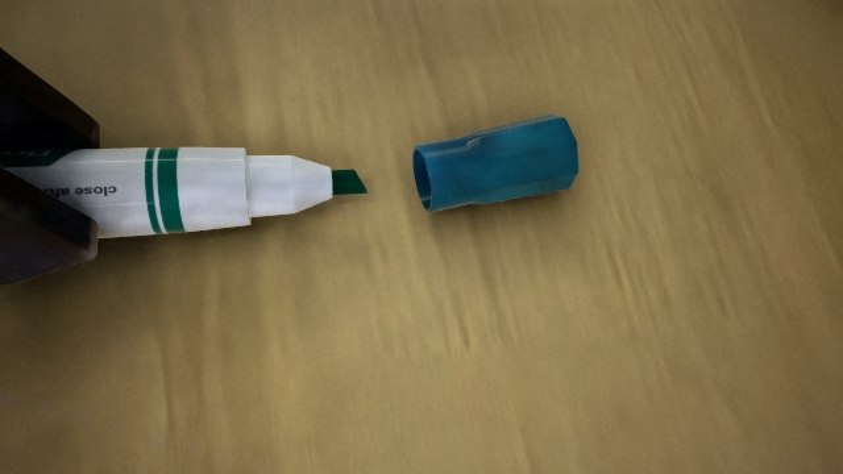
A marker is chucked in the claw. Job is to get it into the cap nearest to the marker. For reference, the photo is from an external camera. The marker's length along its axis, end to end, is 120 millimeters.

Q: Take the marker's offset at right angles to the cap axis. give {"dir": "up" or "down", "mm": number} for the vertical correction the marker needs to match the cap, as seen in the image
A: {"dir": "down", "mm": 1}

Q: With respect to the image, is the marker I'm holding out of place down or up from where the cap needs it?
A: up

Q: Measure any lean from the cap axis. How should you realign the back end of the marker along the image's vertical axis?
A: Tilt it down

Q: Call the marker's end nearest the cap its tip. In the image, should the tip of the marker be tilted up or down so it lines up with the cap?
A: up
